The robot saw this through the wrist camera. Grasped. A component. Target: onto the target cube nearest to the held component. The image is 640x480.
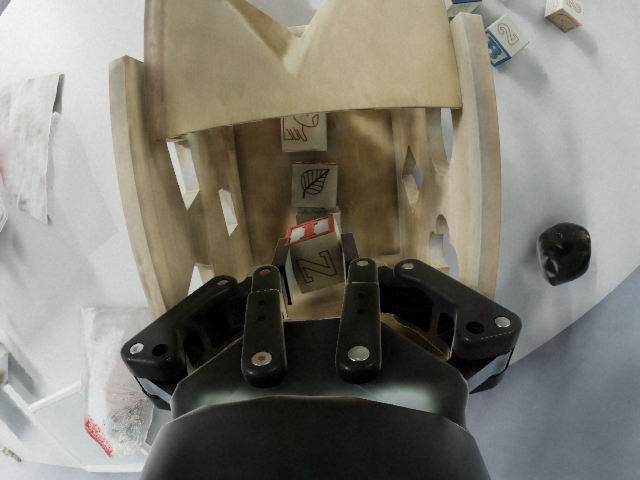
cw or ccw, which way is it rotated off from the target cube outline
ccw
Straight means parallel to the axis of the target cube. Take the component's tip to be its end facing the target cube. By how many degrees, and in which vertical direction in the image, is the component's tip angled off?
7° up
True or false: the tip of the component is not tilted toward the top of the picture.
False
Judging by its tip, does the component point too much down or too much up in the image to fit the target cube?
up
